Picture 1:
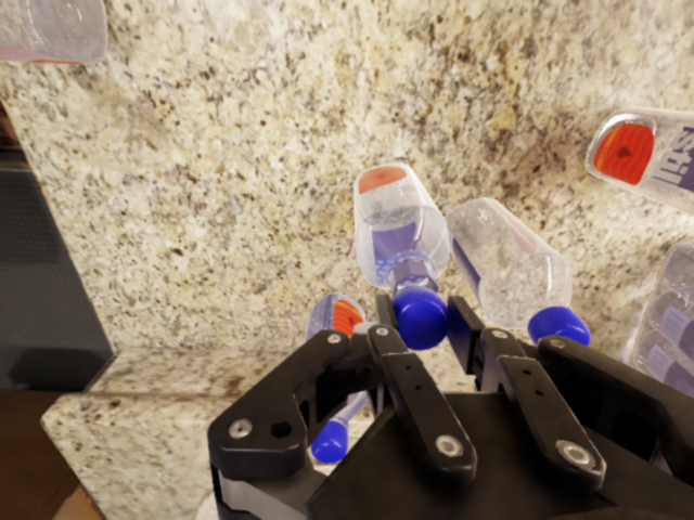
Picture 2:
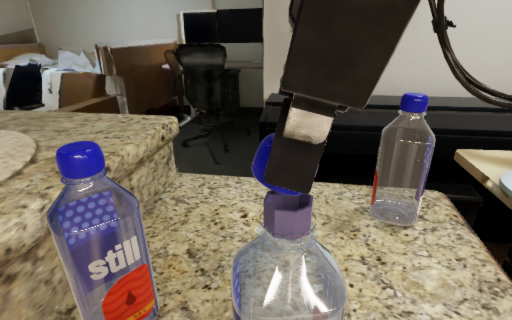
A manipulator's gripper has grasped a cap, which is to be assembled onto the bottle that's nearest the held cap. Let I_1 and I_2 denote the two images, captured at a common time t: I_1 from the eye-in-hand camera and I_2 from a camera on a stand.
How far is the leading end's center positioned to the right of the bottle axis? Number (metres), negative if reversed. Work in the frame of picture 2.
-0.0053
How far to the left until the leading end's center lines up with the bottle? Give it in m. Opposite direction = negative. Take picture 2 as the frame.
-0.0053
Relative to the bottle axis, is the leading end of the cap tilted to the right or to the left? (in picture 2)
left
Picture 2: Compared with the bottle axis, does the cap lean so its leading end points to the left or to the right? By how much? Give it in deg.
left, 20°
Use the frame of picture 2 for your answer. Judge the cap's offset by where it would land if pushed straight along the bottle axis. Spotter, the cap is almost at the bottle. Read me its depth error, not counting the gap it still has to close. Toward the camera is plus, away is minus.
-2.2 mm
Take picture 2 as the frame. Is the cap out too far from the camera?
Yes
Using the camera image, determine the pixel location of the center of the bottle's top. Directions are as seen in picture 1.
[415, 293]
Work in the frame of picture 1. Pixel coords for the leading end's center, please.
[414, 311]
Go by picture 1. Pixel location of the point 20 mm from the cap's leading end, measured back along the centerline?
[421, 325]
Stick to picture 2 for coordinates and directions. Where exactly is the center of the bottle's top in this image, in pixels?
[288, 198]
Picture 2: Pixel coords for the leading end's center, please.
[278, 178]
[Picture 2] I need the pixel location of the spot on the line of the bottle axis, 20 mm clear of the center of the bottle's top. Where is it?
[289, 163]
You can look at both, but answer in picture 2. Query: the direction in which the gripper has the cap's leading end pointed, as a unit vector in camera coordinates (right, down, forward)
[-0.33, 0.86, 0.40]
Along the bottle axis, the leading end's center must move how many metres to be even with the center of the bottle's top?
0.0102 m
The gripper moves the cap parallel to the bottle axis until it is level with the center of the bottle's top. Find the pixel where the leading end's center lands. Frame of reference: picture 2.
[278, 195]
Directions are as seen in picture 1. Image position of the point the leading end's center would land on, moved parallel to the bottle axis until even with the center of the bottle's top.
[411, 300]
